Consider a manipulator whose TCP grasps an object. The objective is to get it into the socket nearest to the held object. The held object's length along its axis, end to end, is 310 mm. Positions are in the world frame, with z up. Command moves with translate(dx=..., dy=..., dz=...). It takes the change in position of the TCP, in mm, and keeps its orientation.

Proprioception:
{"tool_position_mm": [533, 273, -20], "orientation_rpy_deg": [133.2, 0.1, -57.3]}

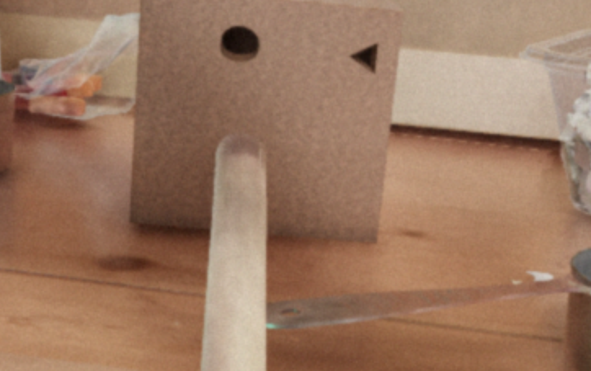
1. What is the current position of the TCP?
[533, 273, -20]

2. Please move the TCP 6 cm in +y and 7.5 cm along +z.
translate(dx=0, dy=60, dz=75)
